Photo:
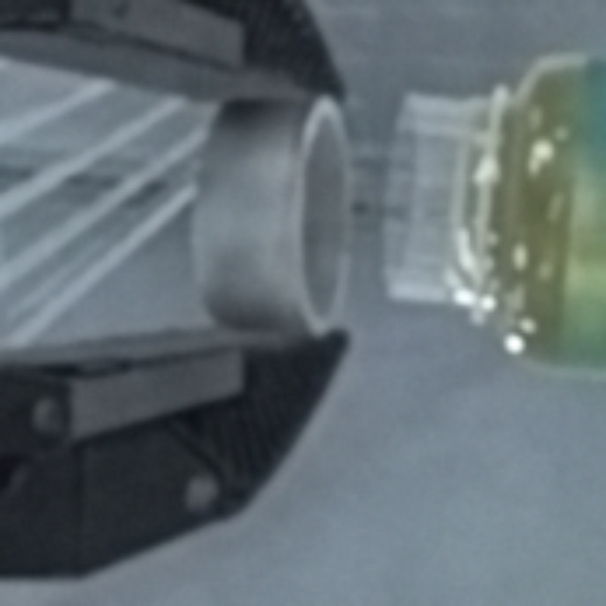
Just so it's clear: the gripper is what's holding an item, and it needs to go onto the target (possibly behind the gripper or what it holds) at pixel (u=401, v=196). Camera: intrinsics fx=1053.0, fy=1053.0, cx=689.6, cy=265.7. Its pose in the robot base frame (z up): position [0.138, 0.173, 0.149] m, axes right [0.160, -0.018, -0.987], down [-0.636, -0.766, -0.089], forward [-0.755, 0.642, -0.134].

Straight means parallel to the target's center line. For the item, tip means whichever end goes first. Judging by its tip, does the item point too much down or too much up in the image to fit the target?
up
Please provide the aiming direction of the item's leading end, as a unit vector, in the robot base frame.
[0.04, 0.04, -1.00]
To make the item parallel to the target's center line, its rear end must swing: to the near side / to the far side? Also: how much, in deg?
0 degrees
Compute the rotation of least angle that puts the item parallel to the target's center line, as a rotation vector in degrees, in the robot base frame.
[-2, 2, 0]
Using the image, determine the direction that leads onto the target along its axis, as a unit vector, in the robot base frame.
[0.00, 0.00, -1.00]
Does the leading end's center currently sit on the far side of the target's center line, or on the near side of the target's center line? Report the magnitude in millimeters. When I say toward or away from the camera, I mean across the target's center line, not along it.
Can't tell exactly from this view: somewhere between 9.0 mm to the near side and 8.0 mm to the far side. A closer look or another angle would help.
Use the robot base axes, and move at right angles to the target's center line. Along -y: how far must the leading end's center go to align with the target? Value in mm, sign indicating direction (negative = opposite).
-1.9
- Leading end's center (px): x=326, y=217
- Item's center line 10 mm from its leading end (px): x=264, y=215
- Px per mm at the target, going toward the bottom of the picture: 6.0
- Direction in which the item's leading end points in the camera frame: [0.99, 0.03, 0.13]
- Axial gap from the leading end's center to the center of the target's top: 12.2 mm
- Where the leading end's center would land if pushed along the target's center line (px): x=400, y=224
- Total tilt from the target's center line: 3 degrees
